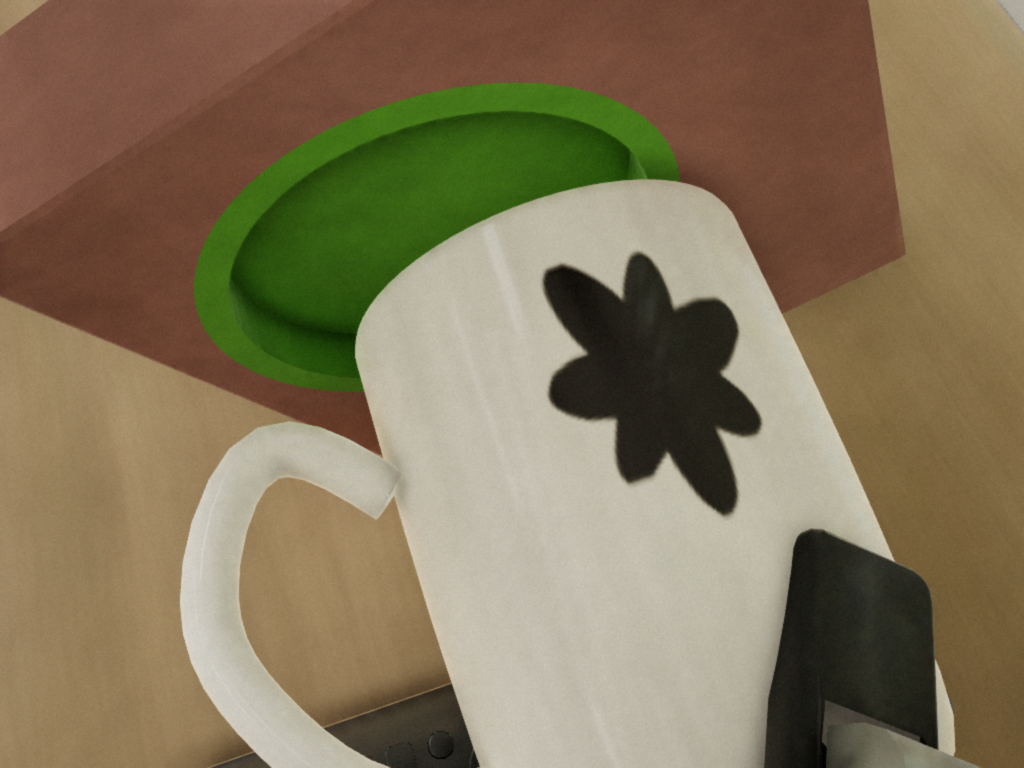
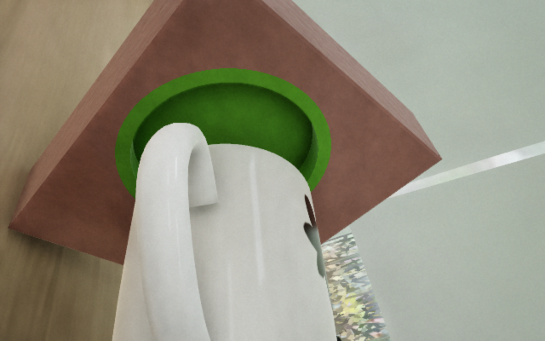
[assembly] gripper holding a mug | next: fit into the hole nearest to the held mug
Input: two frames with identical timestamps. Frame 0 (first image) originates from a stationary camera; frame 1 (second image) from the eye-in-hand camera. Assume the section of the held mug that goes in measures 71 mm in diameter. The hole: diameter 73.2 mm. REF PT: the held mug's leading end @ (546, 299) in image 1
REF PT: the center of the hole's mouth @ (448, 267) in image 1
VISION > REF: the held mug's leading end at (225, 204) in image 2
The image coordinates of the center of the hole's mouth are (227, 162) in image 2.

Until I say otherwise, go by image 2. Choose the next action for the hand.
Tilt the mug's back end 3.6 deg right and 2.9 deg to the near side, pivoting on its leading end. Shift the mug 2.4 mm right and 18.1 mm to the near side. Then slide it straight in.
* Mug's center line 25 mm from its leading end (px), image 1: (593, 424)
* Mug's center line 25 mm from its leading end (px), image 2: (226, 256)
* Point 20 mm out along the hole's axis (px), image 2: (231, 200)
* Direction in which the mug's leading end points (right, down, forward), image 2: [-0.08, -0.73, 0.68]
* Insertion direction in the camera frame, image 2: [-0.15, -0.69, 0.71]
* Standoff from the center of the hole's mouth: 5.8 mm
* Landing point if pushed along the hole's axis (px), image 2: (224, 194)
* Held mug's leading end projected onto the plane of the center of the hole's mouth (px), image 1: (536, 273)

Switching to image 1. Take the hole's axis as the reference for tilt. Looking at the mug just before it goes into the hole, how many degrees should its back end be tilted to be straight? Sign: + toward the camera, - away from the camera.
+4.6°
